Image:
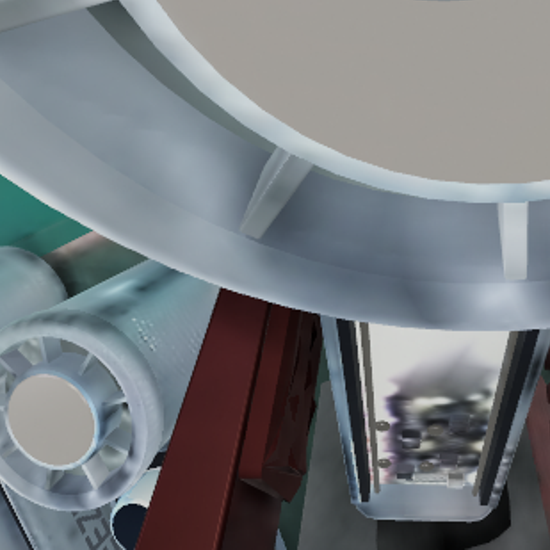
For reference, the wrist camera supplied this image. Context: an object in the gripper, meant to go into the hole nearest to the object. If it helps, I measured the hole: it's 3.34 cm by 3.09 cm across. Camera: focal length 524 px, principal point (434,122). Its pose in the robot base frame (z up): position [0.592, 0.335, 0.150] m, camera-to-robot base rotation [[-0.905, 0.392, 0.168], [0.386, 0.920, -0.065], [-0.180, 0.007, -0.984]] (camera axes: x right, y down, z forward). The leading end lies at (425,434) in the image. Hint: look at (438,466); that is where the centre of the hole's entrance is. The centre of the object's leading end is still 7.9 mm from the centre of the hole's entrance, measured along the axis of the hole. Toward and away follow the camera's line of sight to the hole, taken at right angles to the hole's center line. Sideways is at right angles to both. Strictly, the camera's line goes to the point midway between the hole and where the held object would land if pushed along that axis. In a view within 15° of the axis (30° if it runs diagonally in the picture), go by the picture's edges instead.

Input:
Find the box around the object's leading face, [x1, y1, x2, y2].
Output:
[349, 362, 498, 524]

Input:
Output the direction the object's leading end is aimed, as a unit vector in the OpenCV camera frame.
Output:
[-0.04, 0.79, 0.61]

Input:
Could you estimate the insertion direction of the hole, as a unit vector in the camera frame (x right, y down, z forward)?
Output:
[0.42, 0.77, 0.47]

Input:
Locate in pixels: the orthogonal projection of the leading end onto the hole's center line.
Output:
(423,449)

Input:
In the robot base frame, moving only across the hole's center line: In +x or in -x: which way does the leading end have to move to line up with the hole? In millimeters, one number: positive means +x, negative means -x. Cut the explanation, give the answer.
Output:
0.7

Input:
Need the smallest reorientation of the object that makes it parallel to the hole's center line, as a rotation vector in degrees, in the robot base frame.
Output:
[9, 14, 23]

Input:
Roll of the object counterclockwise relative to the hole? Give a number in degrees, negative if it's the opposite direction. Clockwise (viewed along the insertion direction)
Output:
-5

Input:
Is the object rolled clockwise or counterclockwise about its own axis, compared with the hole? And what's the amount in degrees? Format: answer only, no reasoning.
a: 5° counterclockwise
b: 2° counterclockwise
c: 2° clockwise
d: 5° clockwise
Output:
d

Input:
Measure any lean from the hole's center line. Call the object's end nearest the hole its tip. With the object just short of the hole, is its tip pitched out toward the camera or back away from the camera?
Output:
Back away from the camera

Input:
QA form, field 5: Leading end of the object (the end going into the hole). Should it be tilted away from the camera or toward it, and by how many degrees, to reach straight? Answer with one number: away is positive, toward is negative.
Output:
-23°

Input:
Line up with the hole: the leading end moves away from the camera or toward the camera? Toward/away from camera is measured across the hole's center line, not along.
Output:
Toward

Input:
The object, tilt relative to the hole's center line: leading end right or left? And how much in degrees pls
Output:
Left, 16°

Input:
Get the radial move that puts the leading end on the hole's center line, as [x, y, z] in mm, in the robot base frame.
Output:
[0.7, 1.7, 2.6]
